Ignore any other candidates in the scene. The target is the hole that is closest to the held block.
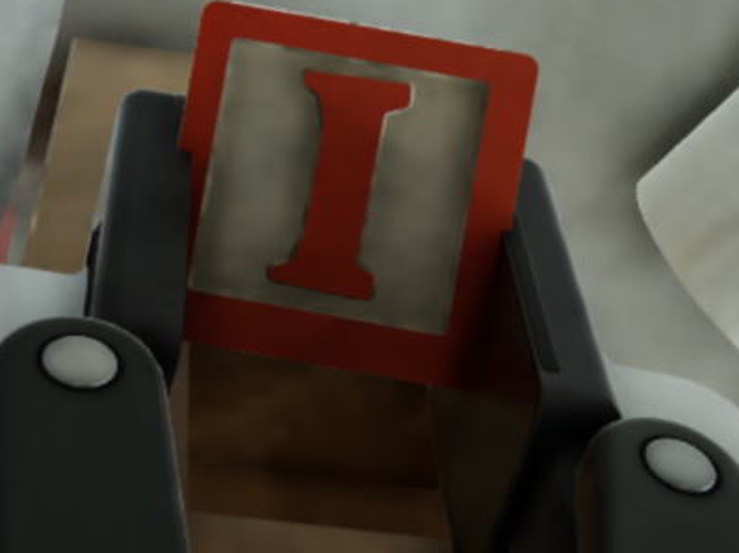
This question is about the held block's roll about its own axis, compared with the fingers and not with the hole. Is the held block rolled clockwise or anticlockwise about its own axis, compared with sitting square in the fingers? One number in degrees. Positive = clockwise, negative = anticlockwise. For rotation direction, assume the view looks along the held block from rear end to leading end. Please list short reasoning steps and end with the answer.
Across its leading end, its midline runs from (159, 299) to (460, 353)
Square in the fingers, that would run from (158, 303) to (457, 348)
So it's rolled about 7° clockwise
Final answer: 7
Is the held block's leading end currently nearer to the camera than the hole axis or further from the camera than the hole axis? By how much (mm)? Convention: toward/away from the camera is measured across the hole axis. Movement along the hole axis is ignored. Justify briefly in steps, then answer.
Leading end at (309, 326), hole at (345, 422)
Gap along the axis ≈ 6.6 mm
Pushed straight in, it lands at (297, 384)
Its miss has a component of 25.4 px further from the camera
Scale that way ≈ 5.8 px/mm
Offset = 25.4 / 5.8 = 4.4 mm
Final answer: 4.4 mm further
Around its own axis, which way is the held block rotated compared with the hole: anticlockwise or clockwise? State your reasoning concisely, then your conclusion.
Across its leading end, its midline runs from (159, 299) to (460, 353)
Matched to the hole, that would run from (158, 303) to (457, 348)
So it's rolled about 6° clockwise
Final answer: Clockwise
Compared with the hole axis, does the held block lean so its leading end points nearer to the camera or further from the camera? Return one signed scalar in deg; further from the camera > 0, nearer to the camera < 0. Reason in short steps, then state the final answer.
If it were straight, the held block would be seen about 60° from end-on
It's seen about 78° from end-on
Its rear end leans 78 - 60 = 18° further from the camera, so its leading end points nearer to the camera
Final answer: -18
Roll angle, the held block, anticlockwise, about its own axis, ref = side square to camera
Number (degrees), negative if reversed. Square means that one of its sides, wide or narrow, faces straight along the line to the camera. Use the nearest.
3
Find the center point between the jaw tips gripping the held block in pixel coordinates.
(312, 202)
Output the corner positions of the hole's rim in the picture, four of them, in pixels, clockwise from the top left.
(189, 316), (471, 351), (533, 549), (187, 511)
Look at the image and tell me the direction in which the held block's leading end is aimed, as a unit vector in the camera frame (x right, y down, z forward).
[-0.17, 0.98, 0.01]
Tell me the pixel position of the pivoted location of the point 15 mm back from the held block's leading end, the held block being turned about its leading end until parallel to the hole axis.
(338, 186)
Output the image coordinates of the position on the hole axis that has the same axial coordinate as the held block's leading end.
(358, 362)
